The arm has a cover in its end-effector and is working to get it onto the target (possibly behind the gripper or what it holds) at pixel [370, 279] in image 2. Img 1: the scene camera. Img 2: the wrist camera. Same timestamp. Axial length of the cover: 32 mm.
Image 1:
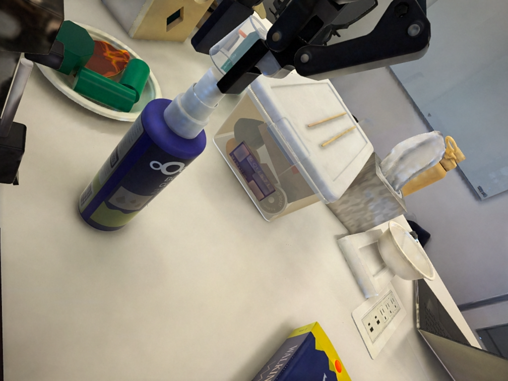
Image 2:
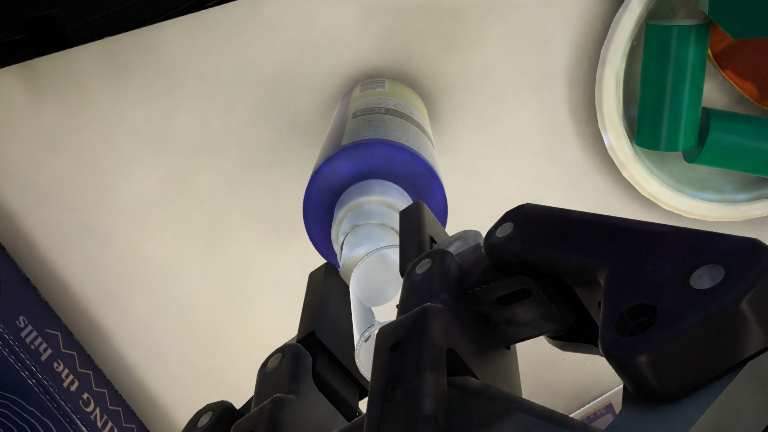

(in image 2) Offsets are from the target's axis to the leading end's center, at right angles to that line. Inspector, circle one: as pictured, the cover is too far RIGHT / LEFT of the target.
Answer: Right

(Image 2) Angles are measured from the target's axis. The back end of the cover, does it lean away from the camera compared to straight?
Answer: Yes
